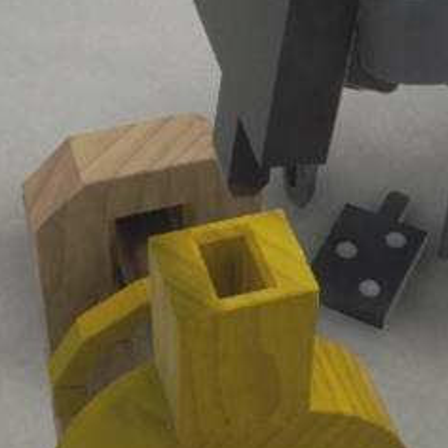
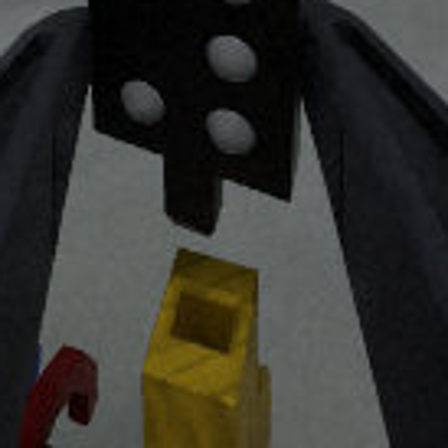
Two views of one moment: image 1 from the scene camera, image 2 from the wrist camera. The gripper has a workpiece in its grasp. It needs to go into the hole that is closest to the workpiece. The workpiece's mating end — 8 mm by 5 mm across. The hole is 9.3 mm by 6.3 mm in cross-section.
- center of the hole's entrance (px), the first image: (231, 261)
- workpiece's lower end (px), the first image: (237, 180)
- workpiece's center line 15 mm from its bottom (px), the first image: (254, 77)
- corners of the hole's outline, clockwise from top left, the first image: (192, 237), (246, 226), (272, 285), (216, 298)
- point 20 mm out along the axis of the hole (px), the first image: (233, 145)
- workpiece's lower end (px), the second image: (194, 220)
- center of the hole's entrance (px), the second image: (204, 315)
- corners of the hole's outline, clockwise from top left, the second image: (179, 281), (240, 300), (230, 353), (166, 331)
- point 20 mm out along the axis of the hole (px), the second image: (203, 198)
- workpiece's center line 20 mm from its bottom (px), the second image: (193, 116)
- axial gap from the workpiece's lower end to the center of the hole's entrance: 16 mm
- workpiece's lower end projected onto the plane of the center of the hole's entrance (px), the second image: (194, 312)
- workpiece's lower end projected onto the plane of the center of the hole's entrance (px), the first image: (235, 270)
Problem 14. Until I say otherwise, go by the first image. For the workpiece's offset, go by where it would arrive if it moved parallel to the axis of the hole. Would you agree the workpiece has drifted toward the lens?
Yes
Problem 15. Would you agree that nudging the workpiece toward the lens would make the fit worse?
Yes
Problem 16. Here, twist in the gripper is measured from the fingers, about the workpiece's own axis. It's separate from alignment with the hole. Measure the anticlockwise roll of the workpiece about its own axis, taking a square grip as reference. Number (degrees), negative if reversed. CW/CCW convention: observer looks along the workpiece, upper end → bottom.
-21
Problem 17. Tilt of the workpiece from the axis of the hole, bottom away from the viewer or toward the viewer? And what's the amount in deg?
4° toward
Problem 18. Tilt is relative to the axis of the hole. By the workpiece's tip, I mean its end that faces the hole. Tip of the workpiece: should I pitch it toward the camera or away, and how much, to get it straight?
Away, 4°
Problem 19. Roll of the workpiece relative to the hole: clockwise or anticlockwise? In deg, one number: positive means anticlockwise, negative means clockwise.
-4
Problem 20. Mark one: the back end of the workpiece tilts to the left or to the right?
right
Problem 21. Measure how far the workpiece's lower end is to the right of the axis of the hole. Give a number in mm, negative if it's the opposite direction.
1
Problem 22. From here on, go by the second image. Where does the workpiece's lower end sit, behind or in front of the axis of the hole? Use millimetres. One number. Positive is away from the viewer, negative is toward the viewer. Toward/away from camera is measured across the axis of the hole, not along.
0
